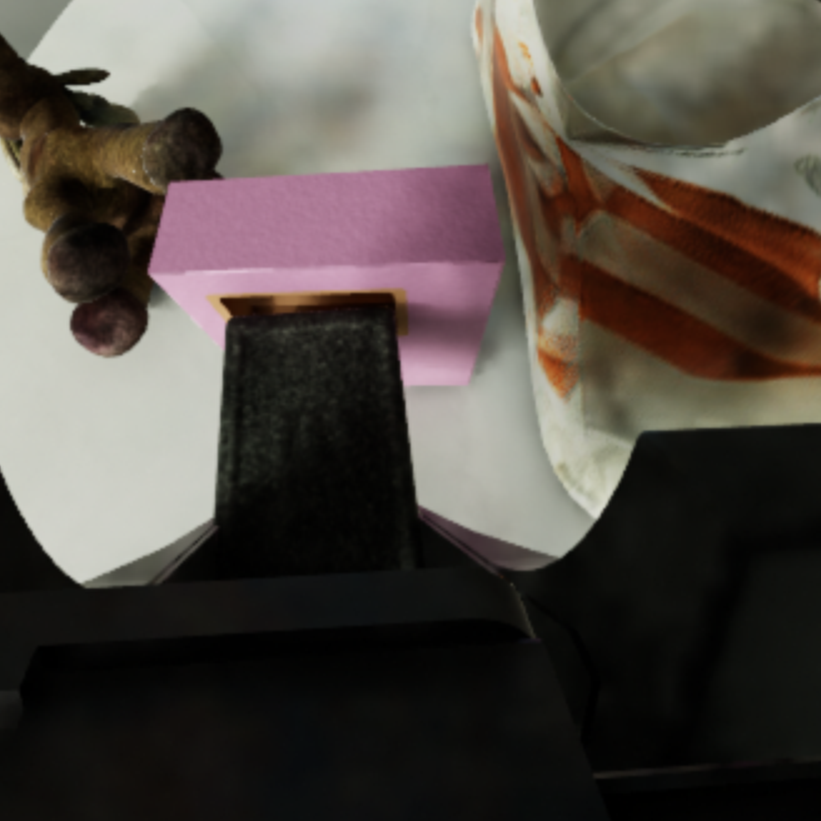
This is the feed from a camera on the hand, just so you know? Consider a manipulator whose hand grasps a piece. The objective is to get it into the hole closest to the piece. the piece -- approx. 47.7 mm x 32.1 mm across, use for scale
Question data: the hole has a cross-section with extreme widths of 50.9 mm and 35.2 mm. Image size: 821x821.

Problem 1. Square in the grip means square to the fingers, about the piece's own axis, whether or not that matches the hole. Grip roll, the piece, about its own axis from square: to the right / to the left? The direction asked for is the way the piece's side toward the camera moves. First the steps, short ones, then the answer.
Across its leading end, its midline runs from [236, 332] to [390, 321]
Square in the fingers, that would run from [235, 330] to [390, 323]
So it's rolled about 4° to the left
Answer: left

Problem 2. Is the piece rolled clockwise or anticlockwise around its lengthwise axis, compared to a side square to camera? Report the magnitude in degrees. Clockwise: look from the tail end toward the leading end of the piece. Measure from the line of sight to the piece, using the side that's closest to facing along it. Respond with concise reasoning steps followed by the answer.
Across its leading end, its midline runs from [236, 332] to [390, 321]
Square to the camera, that would run from [235, 330] to [390, 323]
So it's rolled about 4° anticlockwise
Answer: anticlockwise, 4 degrees

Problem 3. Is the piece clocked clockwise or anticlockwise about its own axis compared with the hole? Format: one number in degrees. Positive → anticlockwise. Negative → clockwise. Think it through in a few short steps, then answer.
Across its leading end, its midline runs from [236, 332] to [390, 321]
Matched to the hole, that would run from [238, 334] to [390, 319]
So it's rolled about 5° clockwise
Answer: -5

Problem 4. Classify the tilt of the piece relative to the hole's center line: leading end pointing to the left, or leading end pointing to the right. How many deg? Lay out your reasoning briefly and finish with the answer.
Leading end at [313, 327]
50 mm back along its center line: [319, 523]
If it were straight, that would be at [304, 523]
The difference has a component of 14.8 px to the right
At about 3.98 px/mm, that's 14.8 / 3.98 = 3.7 mm
Its tail end leans asin(3.7 / 50) = 4° that way, so its leading end points to the left
Answer: left, 4 degrees

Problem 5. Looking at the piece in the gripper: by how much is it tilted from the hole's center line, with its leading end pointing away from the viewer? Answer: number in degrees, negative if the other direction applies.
-1
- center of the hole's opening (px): [313, 316]
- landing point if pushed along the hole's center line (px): [314, 316]
